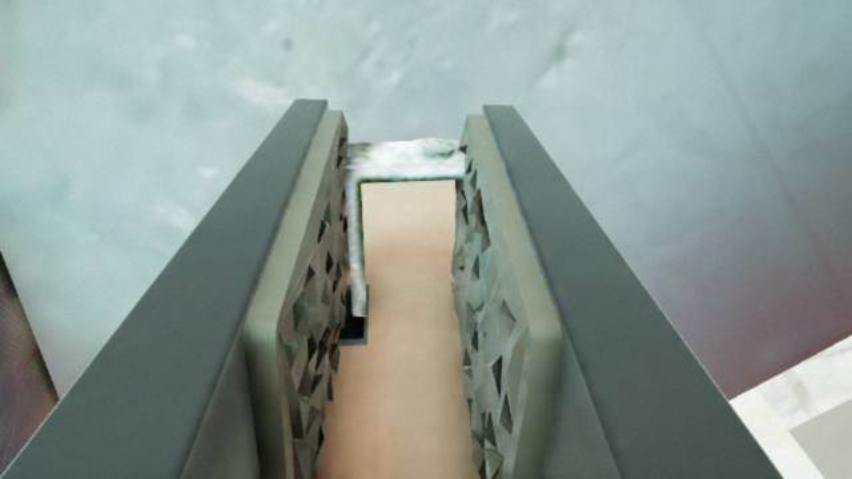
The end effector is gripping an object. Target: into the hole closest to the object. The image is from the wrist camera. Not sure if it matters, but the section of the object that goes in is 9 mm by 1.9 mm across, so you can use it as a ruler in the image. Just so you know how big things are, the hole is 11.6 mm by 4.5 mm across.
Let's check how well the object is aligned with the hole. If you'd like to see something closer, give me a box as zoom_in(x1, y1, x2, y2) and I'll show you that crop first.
zoom_in(190, 90, 470, 370)
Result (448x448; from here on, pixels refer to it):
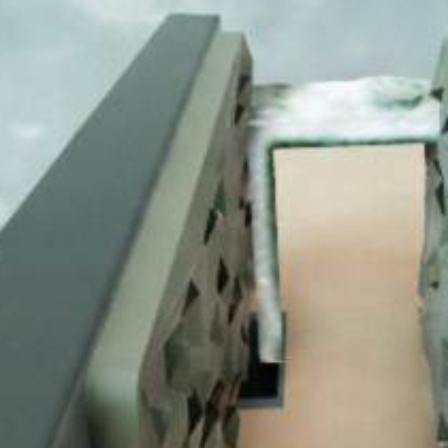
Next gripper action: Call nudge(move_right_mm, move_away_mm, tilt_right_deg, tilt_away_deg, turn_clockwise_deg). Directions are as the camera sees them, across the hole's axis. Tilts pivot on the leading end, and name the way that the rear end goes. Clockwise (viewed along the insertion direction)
nudge(-1.6, -0.1, 0, 0, 3)
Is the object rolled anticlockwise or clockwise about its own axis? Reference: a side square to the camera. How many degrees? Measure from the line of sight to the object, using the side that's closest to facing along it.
0°
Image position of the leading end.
(270, 342)
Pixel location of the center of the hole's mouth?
(253, 356)
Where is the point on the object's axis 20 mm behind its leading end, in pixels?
(260, 129)
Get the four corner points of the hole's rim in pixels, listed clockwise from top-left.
(231, 320), (280, 319), (277, 397), (222, 399)
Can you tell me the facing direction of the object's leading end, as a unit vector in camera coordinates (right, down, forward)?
[-0.01, 0.88, 0.48]
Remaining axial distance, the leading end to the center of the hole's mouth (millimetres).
1 mm
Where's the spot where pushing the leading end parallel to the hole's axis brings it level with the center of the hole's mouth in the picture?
(271, 355)
